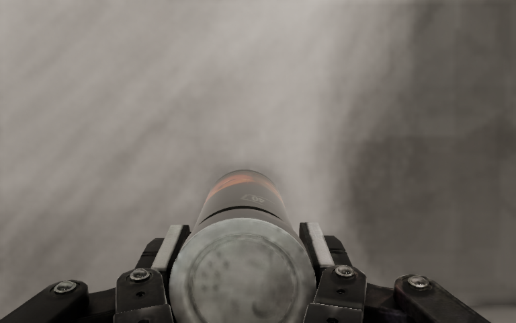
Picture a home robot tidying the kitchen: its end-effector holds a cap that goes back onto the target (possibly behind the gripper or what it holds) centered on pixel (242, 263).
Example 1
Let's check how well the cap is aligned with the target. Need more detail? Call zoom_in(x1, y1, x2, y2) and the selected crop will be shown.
zoom_in(90, 53, 360, 323)
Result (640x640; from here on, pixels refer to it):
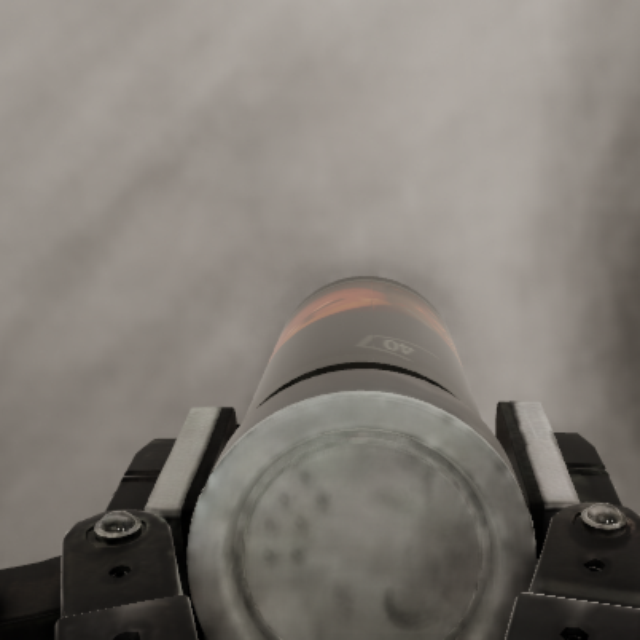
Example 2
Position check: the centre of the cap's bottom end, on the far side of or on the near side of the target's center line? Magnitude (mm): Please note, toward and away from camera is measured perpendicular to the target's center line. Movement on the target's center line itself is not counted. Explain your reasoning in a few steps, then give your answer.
Leading end at (364,525), target at (362,498)
Gap along the axis ≈ 18.5 mm
Pushed straight on, it lands at (365,475)
Its miss has a component of 22.9 px to the near side
Scale that way ≈ 6.69 px/mm
Offset = 22.9 / 6.69 = 3.4 mm
=> 3.4 mm to the near side
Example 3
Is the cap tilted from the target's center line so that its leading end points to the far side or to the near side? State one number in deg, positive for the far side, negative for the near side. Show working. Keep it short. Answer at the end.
If it were straight, the cap would be seen about 22° from end-on
It's seen about 21° from end-on
Its rear end leans 22 - 21 = 1° to the near side, so its leading end points to the far side
=> 1
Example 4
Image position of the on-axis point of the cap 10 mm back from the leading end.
(362,556)
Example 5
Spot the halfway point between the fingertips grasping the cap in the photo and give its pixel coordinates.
(368,454)
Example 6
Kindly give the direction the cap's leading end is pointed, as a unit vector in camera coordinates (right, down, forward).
[-0.01, -0.12, 0.99]
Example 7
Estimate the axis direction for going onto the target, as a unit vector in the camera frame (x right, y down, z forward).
[-0.02, -0.14, 0.99]
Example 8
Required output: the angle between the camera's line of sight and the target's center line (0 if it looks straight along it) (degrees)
21
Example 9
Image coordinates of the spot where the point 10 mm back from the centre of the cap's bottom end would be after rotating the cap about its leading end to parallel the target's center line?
(363,557)
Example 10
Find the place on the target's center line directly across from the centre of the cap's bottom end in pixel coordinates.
(360,550)
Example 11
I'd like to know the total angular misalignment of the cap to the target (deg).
1
